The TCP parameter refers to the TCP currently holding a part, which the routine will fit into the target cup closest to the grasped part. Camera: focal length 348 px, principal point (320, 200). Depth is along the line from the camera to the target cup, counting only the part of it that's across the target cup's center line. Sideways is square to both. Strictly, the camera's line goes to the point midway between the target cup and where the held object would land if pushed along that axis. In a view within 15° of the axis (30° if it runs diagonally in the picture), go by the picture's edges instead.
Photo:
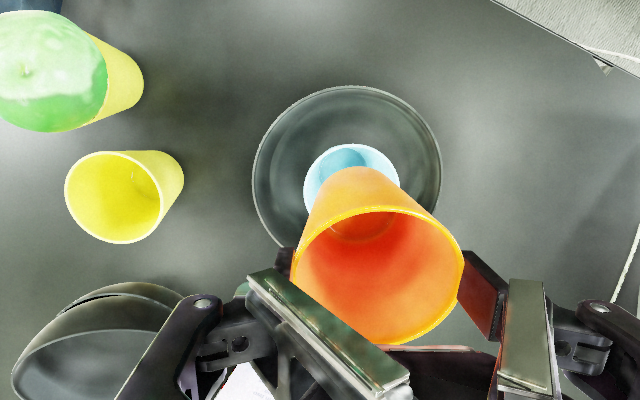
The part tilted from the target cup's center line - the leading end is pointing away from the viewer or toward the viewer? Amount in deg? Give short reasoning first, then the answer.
Leading end at (356, 204)
50 mm back along its center line: (366, 244)
If it were straight, that would be at (368, 232)
The difference has a component of 10.7 px away from the viewer
At about 1.74 px/mm, that's 10.7 / 1.74 = 6.1 mm
Its rear end leans asin(6.1 / 50) = 7° that way, so its leading end points toward the viewer
Answer: toward, 7°
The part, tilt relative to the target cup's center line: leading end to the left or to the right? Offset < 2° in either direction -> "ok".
right
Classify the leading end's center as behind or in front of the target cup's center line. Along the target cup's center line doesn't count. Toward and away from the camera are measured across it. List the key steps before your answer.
Leading end at (356, 204), target cup at (351, 192)
Gap along the axis ≈ 50.3 mm
Pushed straight in, it lands at (348, 185)
Its miss has a component of 7.6 px toward the viewer
Scale that way ≈ 1.2 px/mm
Offset = 7.6 / 1.2 = 6.3 mm
Answer: in front
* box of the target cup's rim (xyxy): [306, 147, 397, 234]
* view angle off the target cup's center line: 17°
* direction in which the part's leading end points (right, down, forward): [-0.01, -0.42, 0.91]
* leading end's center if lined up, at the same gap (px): (360, 212)
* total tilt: 8°
